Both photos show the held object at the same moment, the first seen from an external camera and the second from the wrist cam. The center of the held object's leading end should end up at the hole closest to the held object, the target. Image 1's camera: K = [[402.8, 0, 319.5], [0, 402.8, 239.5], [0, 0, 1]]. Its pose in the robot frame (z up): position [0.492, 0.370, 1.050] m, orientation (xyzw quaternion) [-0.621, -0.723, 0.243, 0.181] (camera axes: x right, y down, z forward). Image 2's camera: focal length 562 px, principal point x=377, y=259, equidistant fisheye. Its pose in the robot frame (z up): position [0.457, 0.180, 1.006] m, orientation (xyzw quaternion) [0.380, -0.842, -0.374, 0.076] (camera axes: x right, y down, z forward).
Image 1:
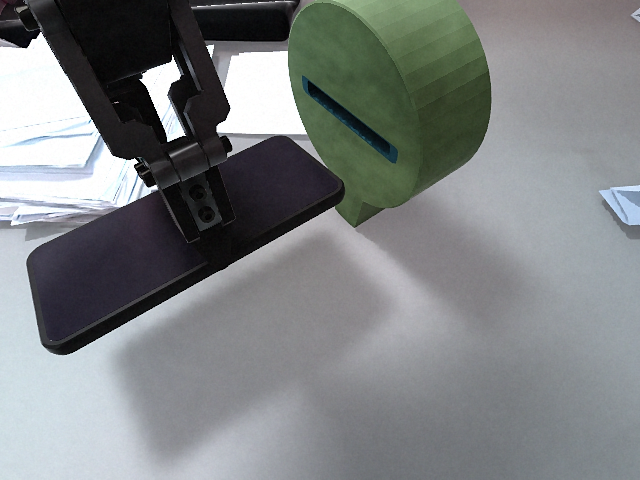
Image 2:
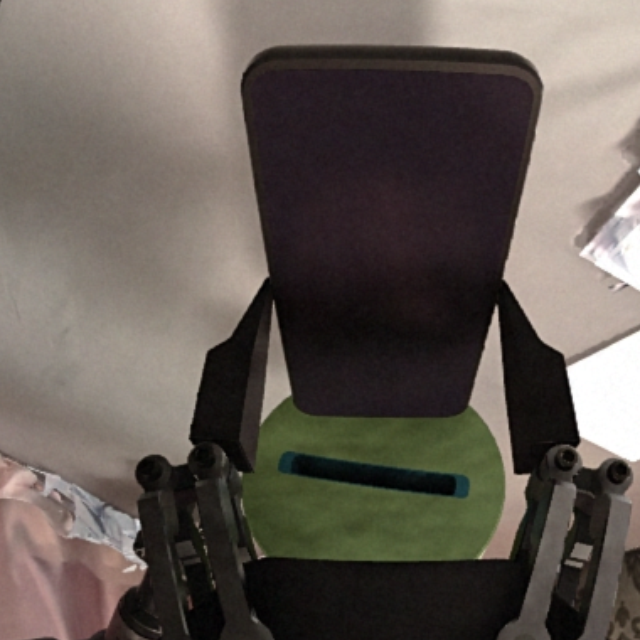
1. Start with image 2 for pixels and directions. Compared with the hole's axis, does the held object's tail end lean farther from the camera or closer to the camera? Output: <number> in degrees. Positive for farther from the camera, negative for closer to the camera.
-1
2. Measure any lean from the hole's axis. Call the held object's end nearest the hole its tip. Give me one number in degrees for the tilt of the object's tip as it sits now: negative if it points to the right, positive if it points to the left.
+2°
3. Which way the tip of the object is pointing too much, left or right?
It points too much to the left.
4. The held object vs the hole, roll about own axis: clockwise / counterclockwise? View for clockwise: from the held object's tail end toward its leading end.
Counterclockwise
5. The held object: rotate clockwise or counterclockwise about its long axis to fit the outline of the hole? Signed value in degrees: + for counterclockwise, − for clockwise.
-9
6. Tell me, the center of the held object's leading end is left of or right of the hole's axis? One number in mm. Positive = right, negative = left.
4
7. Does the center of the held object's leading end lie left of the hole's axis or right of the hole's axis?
Right
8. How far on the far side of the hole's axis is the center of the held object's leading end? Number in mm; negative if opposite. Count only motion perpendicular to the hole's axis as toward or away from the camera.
20
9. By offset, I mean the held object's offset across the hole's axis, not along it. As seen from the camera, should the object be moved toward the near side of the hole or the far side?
near
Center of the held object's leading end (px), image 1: x=314, y=161
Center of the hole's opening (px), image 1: x=345, y=116
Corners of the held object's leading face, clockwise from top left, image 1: x=286, y=133, x=347, y=182, x=348, y=193, x=288, y=144
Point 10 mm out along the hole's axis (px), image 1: x=330, y=124
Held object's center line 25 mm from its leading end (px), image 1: x=277, y=180
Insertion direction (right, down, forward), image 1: [0.80, -0.50, 0.32]
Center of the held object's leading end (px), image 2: x=380, y=410
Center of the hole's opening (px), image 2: x=372, y=475
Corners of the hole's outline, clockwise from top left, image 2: x=294, y=453, x=457, y=475, x=455, y=495, x=289, y=472
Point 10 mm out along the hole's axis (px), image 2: x=372, y=466
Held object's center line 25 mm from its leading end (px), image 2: x=382, y=377
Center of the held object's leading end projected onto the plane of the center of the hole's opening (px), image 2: x=381, y=434
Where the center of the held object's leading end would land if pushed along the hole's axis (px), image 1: x=344, y=145
